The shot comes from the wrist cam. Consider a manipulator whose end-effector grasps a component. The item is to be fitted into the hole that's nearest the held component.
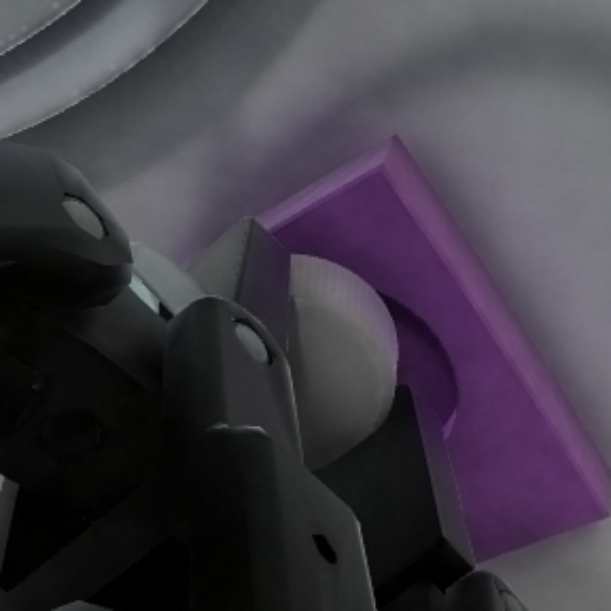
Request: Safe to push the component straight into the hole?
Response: Not yet. Tilt the component's tail end 11 degrees left and 5 degrees away from the camera, pivoting on its leading end. Shift the component 8.2 mm right and 5.9 mm away from the camera. Then push it straight in.
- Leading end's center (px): [290, 349]
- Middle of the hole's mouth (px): [338, 388]
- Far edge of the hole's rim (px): [298, 471]
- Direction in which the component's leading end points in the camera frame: [0.11, -0.56, 0.82]
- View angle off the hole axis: 35 degrees
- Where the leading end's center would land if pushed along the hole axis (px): [299, 332]
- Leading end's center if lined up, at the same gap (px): [330, 406]
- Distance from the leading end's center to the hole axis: 10.1 mm
